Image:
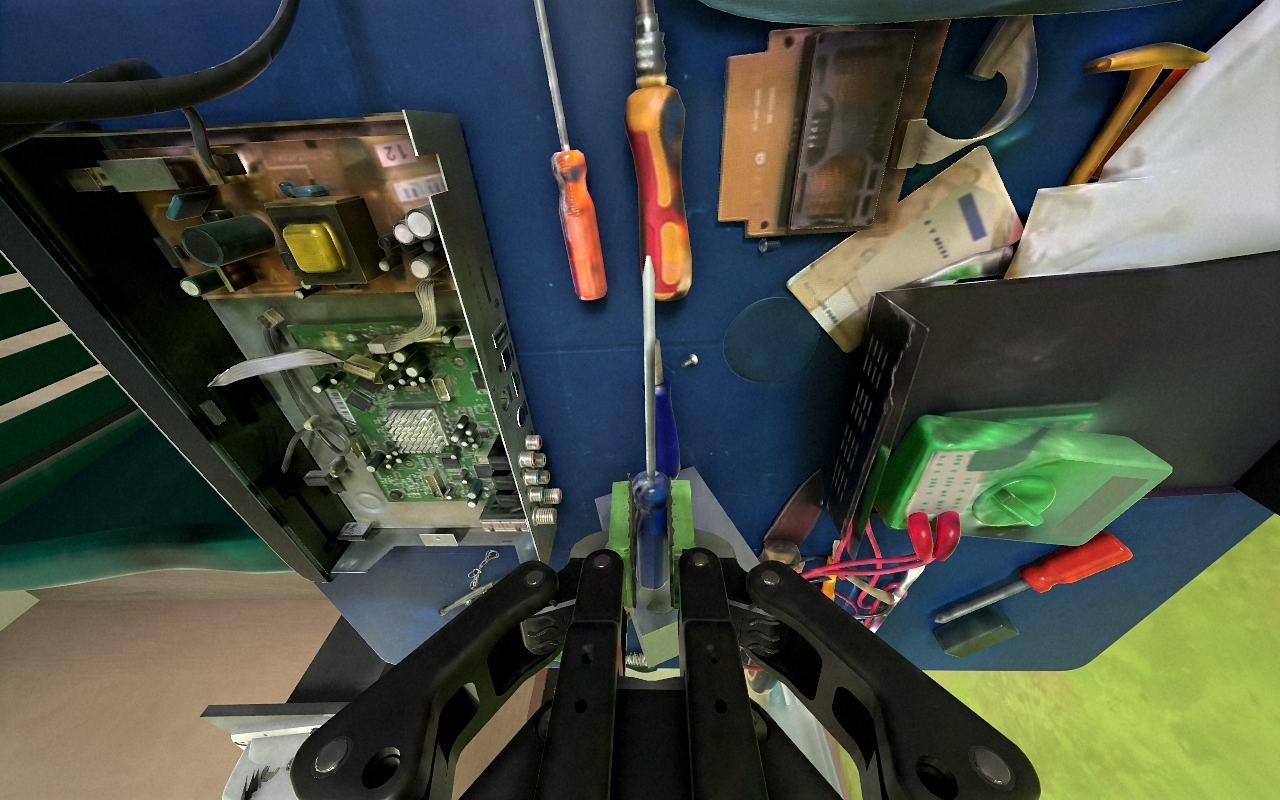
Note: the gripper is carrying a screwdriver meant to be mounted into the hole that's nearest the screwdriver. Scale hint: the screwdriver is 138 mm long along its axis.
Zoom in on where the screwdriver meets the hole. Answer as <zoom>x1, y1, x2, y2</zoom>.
<zoom>560, 490, 730, 660</zoom>
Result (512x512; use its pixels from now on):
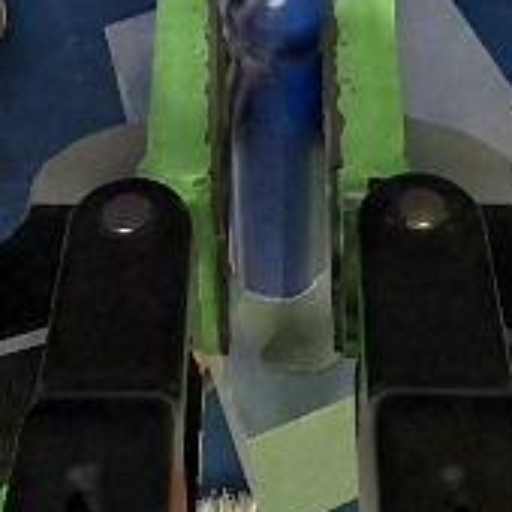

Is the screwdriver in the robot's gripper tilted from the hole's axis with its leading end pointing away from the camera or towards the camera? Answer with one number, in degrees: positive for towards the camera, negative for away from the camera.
0

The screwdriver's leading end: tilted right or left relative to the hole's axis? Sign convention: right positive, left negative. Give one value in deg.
-5

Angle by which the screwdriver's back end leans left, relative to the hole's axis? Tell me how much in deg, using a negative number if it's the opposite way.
-5

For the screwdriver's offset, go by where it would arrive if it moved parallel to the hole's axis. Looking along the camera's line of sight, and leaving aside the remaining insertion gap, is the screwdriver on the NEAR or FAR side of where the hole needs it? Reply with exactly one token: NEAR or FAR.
NEAR

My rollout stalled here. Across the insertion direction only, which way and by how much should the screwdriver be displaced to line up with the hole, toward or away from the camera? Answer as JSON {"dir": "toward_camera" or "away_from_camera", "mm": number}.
{"dir": "away_from_camera", "mm": 3}
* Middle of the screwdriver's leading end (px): [278, 262]
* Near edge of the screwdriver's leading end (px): [284, 306]
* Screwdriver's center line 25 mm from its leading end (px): [276, 152]
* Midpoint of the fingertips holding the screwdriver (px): [277, 33]
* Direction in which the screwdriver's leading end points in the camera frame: [0.02, 0.84, 0.55]
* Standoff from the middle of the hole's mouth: 18 mm
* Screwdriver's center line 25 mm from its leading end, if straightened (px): [262, 155]
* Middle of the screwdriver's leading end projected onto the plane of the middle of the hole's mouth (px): [287, 329]
